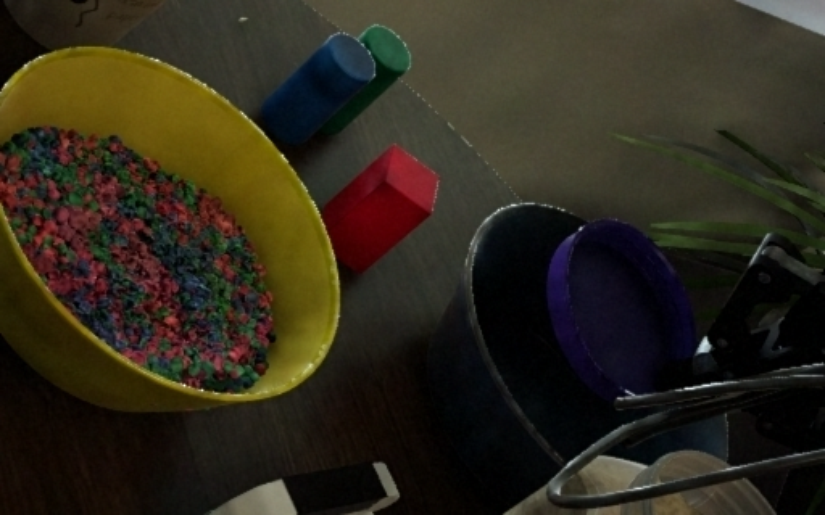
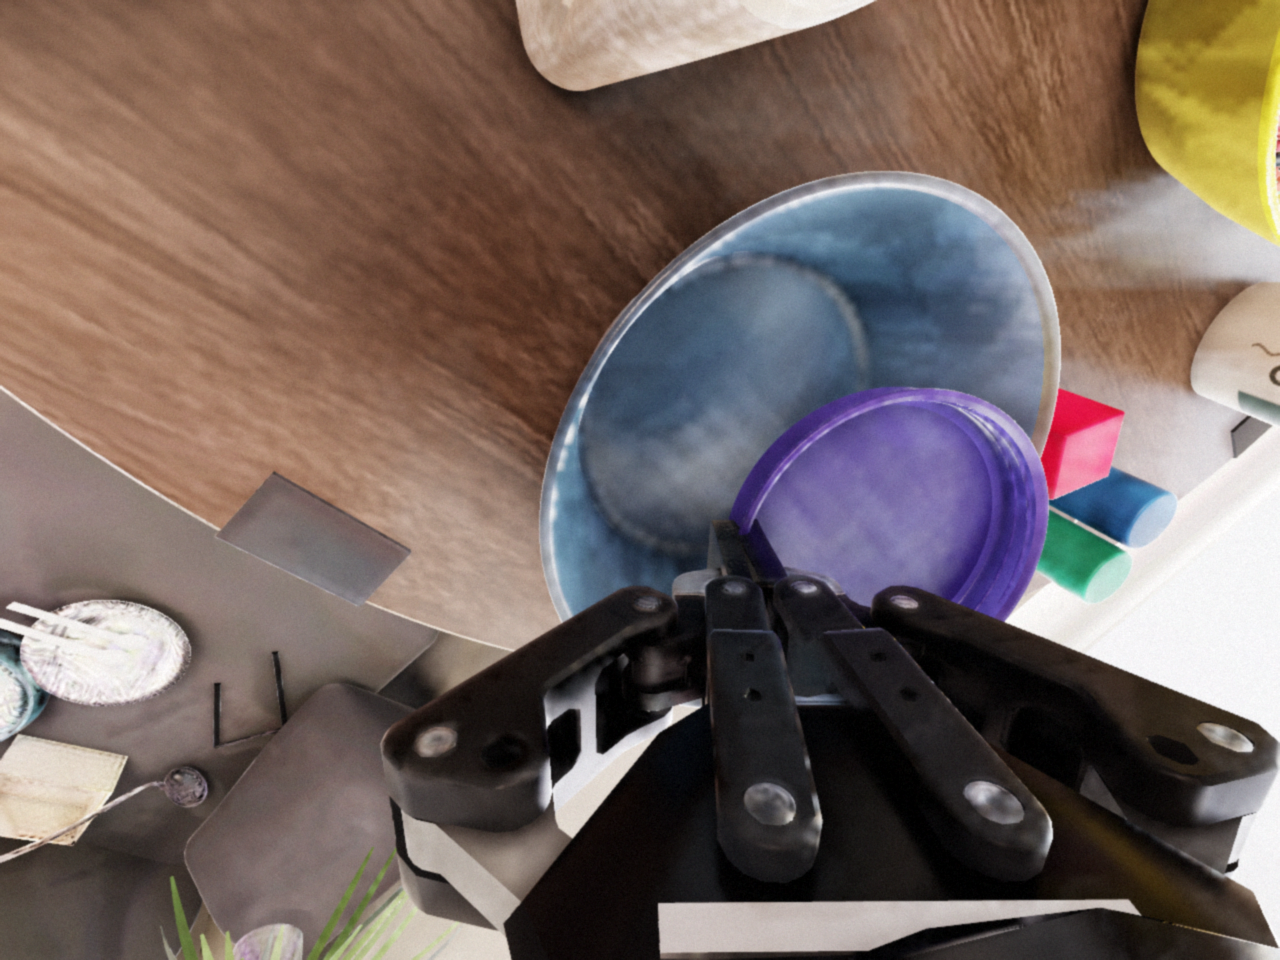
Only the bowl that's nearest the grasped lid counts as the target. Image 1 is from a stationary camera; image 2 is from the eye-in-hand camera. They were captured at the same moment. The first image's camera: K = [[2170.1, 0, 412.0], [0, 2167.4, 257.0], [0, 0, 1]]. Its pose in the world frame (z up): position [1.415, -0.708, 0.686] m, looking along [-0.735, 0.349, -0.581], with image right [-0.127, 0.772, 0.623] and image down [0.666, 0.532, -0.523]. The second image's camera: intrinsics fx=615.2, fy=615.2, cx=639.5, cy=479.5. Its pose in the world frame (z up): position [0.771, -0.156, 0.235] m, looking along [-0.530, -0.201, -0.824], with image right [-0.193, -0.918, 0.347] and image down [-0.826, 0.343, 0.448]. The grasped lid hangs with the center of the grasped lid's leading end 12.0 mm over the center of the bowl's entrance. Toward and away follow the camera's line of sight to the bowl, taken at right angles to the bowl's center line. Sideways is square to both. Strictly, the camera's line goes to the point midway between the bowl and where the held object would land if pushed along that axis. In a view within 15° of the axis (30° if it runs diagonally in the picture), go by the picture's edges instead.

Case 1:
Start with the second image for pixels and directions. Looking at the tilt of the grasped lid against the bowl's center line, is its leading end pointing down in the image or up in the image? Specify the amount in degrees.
Down, 0.4 deg

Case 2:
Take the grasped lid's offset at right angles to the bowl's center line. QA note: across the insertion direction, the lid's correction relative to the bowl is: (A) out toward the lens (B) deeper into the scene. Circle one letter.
A

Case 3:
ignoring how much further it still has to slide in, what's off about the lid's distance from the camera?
it's too far

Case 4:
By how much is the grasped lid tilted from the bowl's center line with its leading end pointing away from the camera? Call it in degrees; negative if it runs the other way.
12.2

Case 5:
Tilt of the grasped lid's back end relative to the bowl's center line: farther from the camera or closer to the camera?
Closer
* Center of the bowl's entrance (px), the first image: [601, 354]
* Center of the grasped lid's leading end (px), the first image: [609, 320]
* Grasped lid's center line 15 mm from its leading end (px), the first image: [632, 310]
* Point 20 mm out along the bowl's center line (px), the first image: [629, 334]
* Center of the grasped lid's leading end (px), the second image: [866, 536]
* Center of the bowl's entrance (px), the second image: [822, 494]
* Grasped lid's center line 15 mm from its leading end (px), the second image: [895, 559]
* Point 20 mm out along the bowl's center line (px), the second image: [865, 528]
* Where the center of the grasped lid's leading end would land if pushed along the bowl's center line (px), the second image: [841, 516]
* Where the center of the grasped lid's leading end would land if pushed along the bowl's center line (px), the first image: [593, 332]

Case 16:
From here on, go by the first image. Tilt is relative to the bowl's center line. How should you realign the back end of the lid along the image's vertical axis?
Tilt it up

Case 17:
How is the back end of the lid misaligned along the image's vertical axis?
Tilted down
